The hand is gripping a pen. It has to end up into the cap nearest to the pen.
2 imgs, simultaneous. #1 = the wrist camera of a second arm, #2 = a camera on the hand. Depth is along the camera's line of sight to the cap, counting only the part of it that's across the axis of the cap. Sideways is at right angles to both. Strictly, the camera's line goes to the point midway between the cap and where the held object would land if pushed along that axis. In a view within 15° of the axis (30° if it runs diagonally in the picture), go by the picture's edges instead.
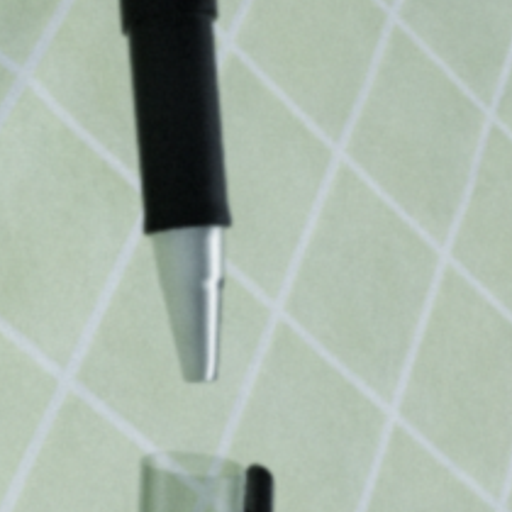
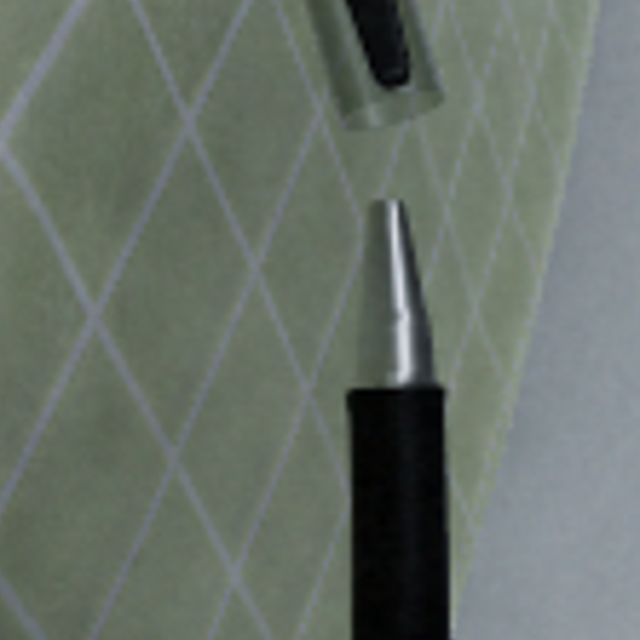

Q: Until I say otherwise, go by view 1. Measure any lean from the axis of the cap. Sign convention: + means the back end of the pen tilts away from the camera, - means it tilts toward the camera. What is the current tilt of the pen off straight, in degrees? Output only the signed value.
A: +8.1
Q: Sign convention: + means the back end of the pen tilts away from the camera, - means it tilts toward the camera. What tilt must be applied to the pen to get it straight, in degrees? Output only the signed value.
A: -8.1
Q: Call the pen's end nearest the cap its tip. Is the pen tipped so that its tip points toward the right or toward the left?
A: Its tip points toward the right.
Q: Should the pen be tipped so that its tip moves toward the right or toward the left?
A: Its tip should move toward the left.
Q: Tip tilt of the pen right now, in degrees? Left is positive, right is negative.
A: -7.9°
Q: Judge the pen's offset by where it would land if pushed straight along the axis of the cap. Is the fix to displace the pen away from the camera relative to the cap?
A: No
